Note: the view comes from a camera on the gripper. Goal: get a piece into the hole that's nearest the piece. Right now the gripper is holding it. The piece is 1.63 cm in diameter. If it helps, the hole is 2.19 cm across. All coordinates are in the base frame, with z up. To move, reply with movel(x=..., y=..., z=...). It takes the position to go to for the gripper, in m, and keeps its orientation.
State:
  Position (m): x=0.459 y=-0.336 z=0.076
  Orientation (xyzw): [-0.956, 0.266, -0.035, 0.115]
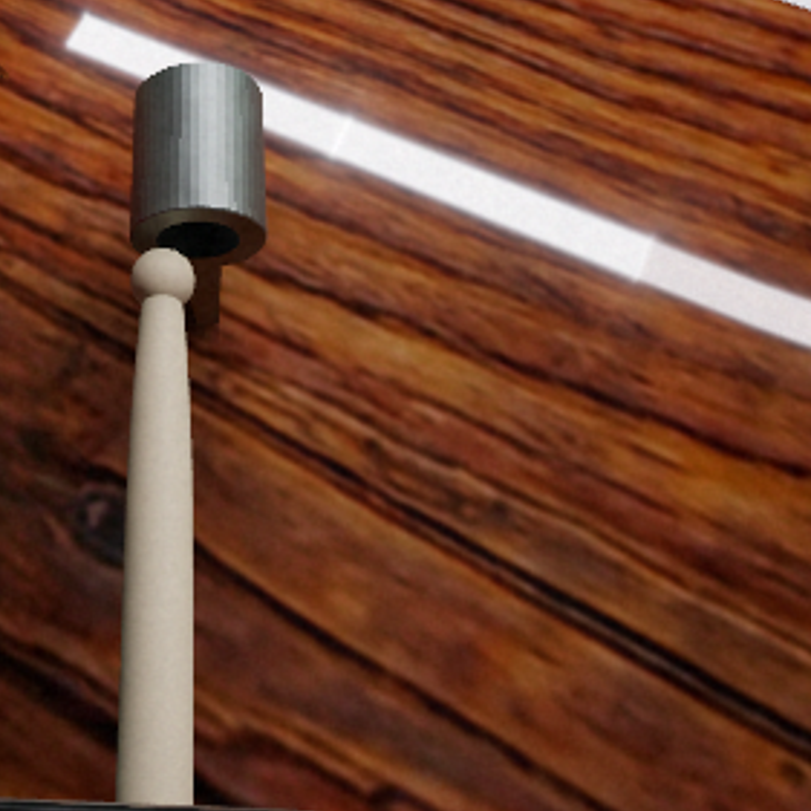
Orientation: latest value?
[-0.956, 0.266, -0.035, 0.115]

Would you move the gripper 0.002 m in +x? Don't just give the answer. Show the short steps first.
Now at x=0.459 y=-0.336 z=0.076
Move by x=0.002 y=0.000 z=0.000
x: 0.459 + 0.002 = 0.461
y: -0.336 + 0.000 = -0.336
z: 0.076 + 0.000 = 0.076
So: movel(x=0.461, y=-0.336, z=0.076)
